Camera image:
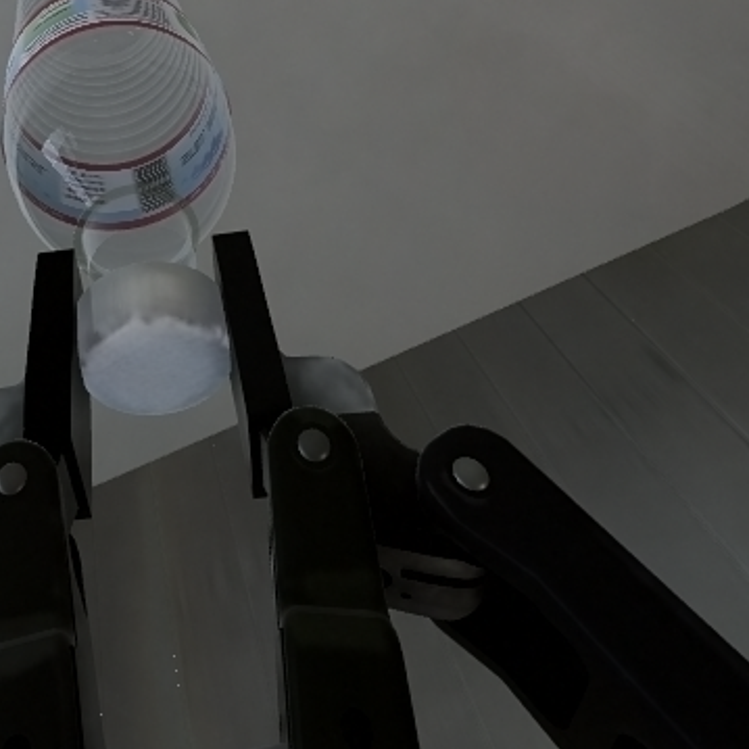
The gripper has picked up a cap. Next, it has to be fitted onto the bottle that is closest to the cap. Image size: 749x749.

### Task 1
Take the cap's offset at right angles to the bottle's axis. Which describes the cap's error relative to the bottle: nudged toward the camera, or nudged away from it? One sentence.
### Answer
It's nudged toward the camera.
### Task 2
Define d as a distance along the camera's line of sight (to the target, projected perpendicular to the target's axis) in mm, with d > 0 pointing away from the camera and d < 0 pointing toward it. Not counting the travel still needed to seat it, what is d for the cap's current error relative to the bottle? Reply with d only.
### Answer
-2.0
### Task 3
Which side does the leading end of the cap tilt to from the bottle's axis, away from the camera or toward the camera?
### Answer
Toward
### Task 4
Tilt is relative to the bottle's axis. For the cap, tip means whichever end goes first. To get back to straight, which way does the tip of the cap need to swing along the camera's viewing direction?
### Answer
Away from the camera
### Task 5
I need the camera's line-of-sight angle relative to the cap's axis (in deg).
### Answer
50.1 deg
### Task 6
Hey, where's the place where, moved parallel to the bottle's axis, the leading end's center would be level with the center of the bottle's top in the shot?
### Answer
[141, 262]
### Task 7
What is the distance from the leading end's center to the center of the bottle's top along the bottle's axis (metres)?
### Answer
0.0148 m
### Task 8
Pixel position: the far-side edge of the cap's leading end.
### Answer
[160, 363]
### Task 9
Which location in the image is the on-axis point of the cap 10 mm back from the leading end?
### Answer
[155, 361]
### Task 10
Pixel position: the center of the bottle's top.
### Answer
[142, 270]
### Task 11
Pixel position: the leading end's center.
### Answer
[150, 314]
